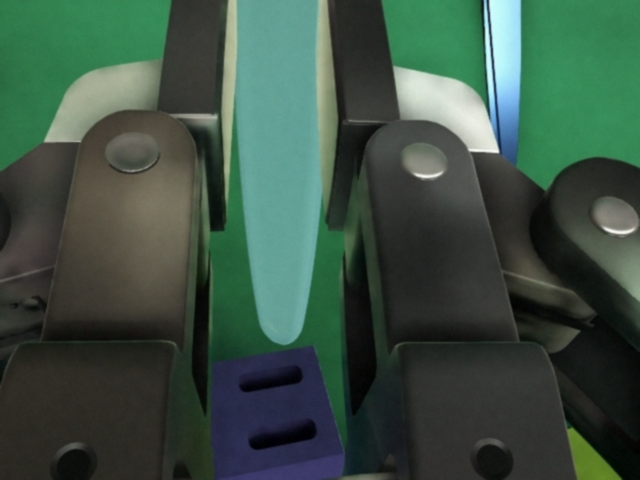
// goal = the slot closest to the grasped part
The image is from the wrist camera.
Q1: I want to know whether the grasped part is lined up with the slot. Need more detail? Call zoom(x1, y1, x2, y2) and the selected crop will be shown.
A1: zoom(130, 130, 480, 480)
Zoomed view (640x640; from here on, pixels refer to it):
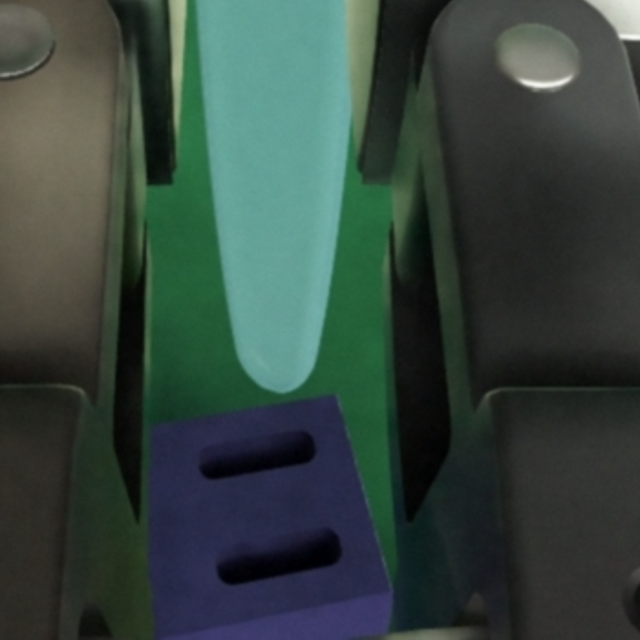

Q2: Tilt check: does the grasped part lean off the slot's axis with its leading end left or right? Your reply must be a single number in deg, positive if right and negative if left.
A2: -1

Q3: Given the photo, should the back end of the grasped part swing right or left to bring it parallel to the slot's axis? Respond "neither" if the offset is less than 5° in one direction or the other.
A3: neither

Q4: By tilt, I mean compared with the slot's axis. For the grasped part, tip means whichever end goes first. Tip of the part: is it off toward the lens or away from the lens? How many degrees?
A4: Toward the lens, 11°

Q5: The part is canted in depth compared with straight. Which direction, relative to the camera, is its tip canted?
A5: Toward the camera

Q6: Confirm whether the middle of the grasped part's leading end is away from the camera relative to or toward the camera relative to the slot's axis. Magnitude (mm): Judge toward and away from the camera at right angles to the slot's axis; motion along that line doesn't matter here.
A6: Away, 0.2 mm

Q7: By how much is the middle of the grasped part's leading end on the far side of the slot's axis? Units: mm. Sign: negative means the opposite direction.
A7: 0.2

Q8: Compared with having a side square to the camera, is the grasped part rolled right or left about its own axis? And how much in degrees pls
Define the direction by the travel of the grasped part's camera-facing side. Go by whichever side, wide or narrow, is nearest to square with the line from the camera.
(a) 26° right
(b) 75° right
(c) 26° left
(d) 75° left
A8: c

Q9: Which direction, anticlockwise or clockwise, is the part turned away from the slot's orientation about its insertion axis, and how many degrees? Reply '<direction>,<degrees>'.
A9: clockwise,37
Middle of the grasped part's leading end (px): (275, 387)
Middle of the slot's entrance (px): (257, 454)
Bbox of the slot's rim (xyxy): [198, 430, 315, 478]
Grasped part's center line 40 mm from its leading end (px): (277, 82)
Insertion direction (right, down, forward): [-0.04, 0.72, 0.70]
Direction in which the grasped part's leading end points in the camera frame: [-0.04, 0.84, 0.55]
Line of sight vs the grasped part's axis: 48°
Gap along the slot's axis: 13.5 mm
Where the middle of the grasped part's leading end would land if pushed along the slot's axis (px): (275, 452)
